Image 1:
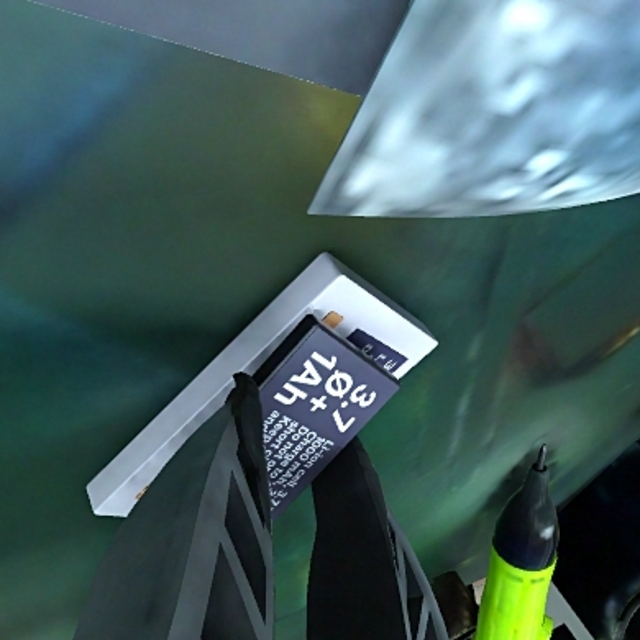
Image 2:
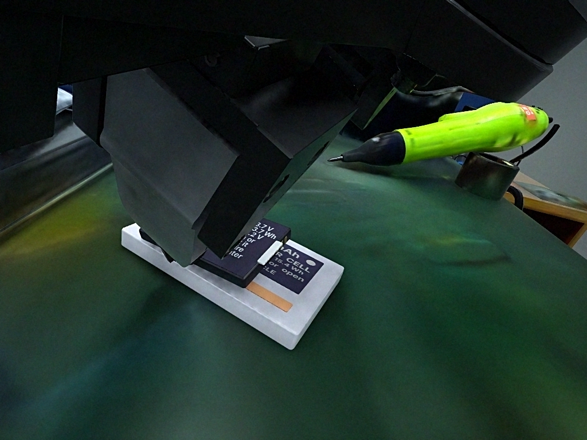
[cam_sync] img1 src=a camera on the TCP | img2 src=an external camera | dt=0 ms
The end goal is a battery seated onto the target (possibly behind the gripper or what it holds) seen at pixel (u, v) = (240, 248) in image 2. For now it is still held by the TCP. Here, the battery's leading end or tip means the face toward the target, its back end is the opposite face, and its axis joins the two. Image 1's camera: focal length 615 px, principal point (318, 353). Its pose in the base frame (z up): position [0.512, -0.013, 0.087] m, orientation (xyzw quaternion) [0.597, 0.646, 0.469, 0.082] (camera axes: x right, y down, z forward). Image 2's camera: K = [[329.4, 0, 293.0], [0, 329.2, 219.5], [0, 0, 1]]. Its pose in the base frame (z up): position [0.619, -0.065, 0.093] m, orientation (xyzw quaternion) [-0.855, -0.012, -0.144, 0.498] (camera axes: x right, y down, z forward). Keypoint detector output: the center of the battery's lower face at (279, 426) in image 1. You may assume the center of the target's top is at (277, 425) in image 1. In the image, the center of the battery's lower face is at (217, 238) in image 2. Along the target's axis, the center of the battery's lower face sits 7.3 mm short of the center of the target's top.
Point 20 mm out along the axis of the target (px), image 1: (312, 489)
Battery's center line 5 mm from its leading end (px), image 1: (287, 439)
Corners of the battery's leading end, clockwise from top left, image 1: (308, 310), (394, 374), (256, 521), (154, 482)
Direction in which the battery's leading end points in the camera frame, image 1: [-0.40, -0.52, 0.76]
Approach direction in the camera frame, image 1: [-0.45, -0.70, 0.55]
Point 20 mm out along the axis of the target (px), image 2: (249, 209)
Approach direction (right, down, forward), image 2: [-0.26, 0.85, 0.46]
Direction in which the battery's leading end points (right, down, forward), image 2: [-0.02, 0.79, 0.61]
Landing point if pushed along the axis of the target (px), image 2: (214, 252)
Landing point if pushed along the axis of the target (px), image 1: (267, 403)

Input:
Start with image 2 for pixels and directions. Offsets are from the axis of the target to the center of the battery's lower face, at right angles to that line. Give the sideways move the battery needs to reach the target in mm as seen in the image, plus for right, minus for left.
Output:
+10.3 mm

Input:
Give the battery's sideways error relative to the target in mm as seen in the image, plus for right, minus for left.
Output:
-10.3 mm

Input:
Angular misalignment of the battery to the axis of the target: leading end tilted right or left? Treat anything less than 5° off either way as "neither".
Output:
Right

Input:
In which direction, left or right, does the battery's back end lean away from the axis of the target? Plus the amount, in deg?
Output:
14° left

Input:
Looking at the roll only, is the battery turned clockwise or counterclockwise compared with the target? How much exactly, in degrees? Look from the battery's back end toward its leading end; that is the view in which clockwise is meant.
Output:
1° clockwise

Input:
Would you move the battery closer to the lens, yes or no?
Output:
No

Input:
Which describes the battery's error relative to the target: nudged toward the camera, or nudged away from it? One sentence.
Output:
It's nudged toward the camera.

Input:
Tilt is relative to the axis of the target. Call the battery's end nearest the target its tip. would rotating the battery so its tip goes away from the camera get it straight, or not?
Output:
no

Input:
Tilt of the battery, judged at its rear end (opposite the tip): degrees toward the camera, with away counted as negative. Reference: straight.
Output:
9°

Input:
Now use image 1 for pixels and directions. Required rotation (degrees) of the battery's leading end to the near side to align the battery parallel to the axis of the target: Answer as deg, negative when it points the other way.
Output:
16
